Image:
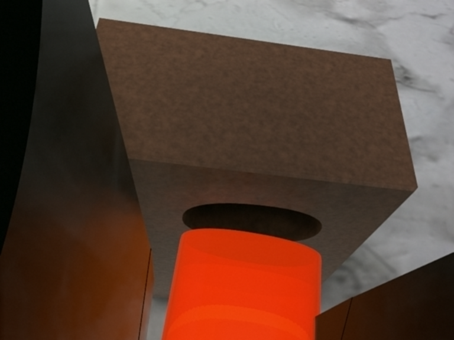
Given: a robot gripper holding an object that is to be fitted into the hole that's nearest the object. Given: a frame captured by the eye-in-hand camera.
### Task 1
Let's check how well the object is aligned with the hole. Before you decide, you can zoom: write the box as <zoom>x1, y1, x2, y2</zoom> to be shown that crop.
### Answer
<zoom>130, 70, 400, 340</zoom>
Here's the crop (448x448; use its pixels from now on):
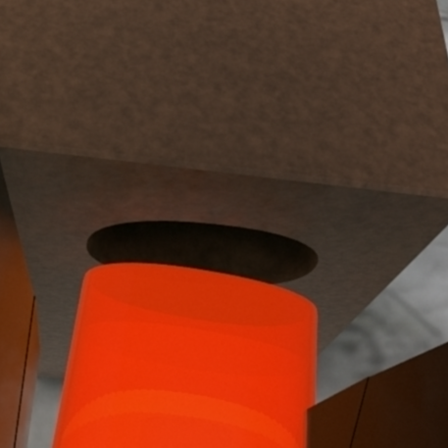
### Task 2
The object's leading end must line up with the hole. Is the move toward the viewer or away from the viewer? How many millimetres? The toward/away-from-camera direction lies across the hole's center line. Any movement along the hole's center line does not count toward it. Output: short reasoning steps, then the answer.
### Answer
Leading end at (200, 296), hole at (202, 255)
Gap along the axis ≈ 6.5 mm
Pushed straight in, it lands at (201, 244)
Its miss has a component of 11.6 px toward the viewer
Scale that way ≈ 3.79 px/mm
Offset = 11.6 / 3.79 = 3.1 mm
So: away, 3.1 mm
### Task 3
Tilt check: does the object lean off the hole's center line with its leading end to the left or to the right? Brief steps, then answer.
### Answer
Leading end at (200, 296)
10 mm back along its center line: (190, 385)
If it were straight, that would be at (198, 386)
The difference has a component of 7.7 px to the left
At about 9.61 px/mm, that's 7.7 / 9.61 = 0.8 mm
Its rear end leans asin(0.8 / 10) = 5° that way, so its leading end points to the right
So: right
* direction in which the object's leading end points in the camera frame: [0.13, -0.84, 0.53]
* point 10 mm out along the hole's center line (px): (200, 336)
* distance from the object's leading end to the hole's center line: 3.1 mm
